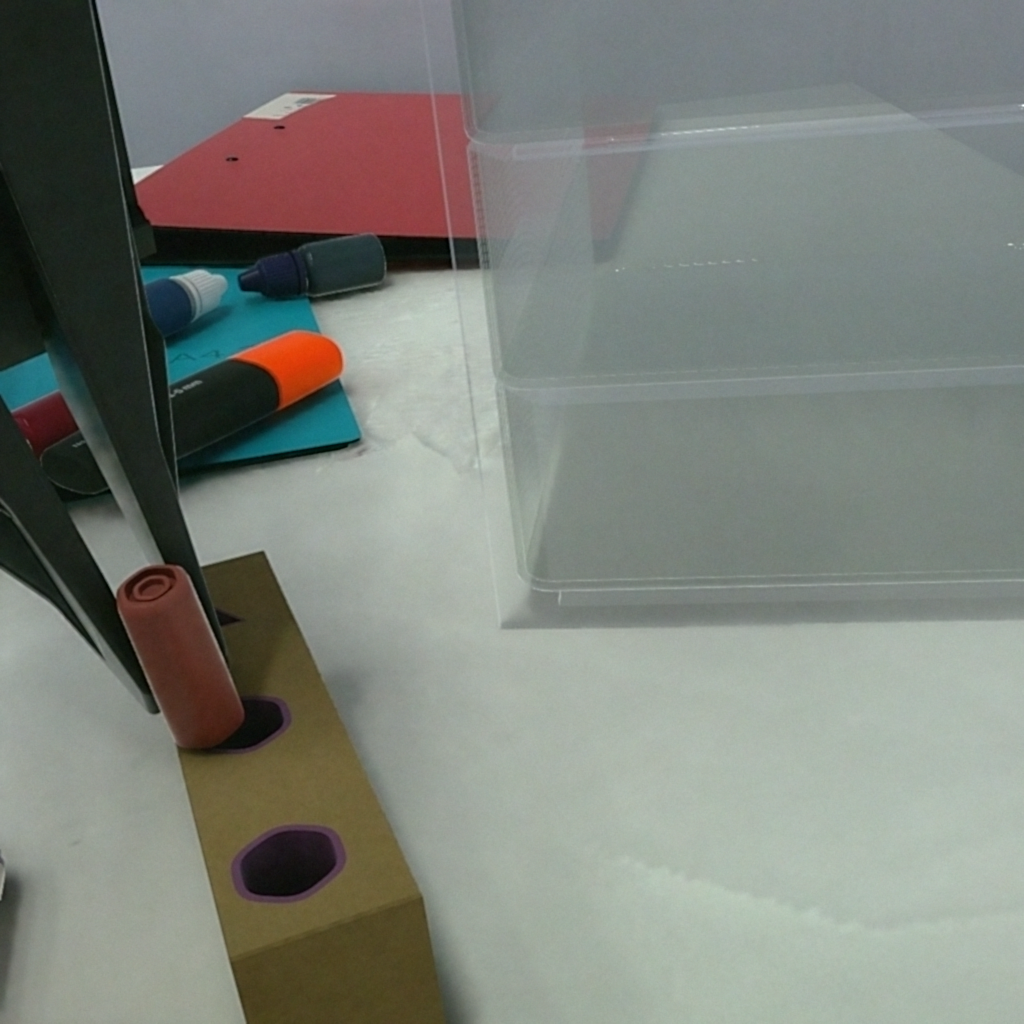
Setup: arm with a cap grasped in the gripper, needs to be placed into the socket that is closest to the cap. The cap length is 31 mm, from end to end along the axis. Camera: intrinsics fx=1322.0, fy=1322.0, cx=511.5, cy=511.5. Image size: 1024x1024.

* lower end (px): (208, 722)
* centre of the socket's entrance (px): (242, 724)
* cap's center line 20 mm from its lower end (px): (171, 635)
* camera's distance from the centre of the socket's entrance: 23.2 cm
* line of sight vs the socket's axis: 56 degrees
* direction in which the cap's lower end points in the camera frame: [0.15, 0.79, 0.60]
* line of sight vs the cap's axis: 49 degrees
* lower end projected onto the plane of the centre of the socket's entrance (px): (211, 734)
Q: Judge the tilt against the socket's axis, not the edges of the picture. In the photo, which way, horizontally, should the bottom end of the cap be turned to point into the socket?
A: Left
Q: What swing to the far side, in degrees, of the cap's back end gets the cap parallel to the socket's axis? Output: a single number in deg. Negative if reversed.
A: +8
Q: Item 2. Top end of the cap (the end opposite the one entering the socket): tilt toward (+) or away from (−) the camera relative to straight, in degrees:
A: 8°
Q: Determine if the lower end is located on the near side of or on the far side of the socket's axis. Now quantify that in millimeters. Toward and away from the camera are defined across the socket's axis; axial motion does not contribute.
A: 0.4 mm to the near side
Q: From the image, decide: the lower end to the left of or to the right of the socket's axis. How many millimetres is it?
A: 5.3 mm left
